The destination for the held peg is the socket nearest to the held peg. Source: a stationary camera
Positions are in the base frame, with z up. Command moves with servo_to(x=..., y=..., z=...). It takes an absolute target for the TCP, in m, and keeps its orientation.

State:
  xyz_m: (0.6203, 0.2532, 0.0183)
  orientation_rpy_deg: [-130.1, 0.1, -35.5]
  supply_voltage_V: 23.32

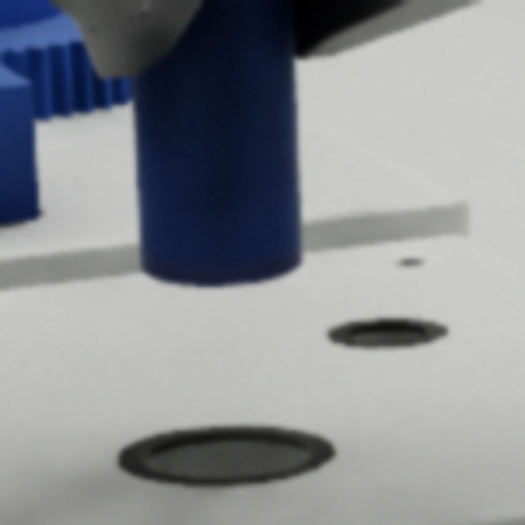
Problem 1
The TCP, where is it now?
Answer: (0.6203, 0.2532, 0.0183)
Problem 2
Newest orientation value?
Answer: [-130.1, 0.1, -35.5]
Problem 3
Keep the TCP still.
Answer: servo_to(x=0.6203, y=0.2532, z=0.0183)
